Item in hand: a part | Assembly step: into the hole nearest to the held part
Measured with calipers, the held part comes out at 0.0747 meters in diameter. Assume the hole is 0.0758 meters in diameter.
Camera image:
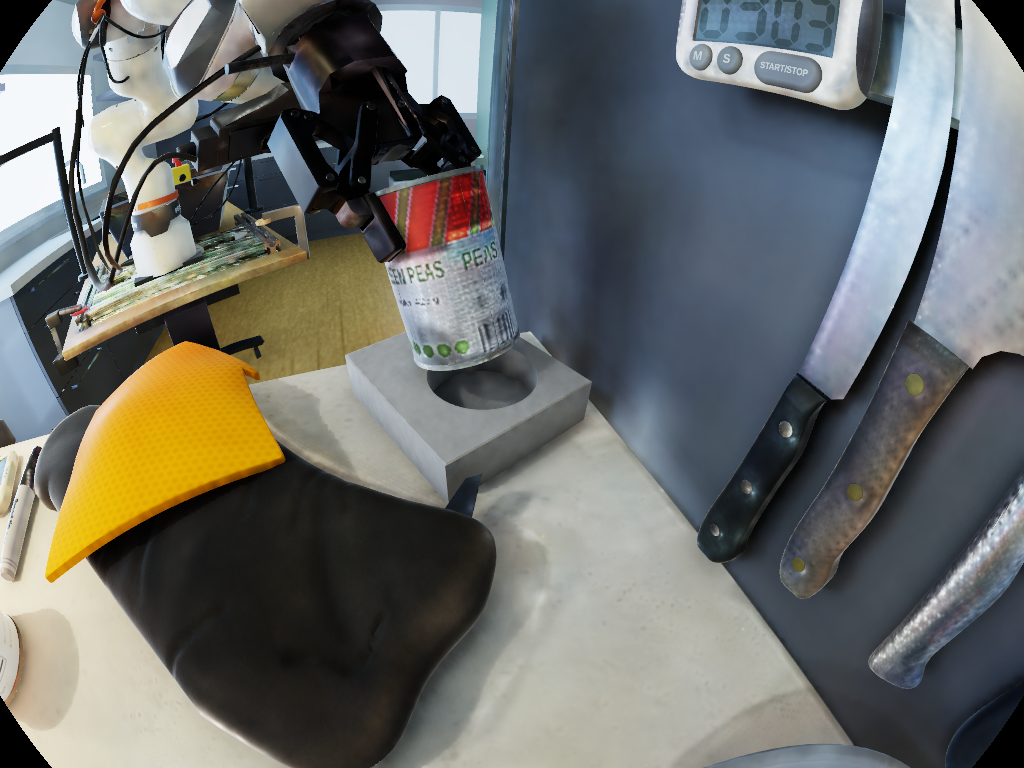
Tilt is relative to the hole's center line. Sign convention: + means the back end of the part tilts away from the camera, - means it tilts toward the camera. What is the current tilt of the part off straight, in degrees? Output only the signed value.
+9
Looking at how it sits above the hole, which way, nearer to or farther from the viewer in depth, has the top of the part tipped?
Away from the viewer
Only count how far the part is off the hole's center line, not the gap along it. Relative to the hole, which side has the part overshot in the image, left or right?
Left
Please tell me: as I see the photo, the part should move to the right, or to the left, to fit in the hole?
To the right
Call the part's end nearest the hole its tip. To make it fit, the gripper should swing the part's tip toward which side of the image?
Left
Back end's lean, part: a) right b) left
b
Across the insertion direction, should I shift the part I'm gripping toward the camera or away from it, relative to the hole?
I should shift it toward the camera.
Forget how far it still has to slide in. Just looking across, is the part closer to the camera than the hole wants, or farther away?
farther away
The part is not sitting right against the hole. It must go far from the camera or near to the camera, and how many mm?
Near to the camera, by 12.6 mm.
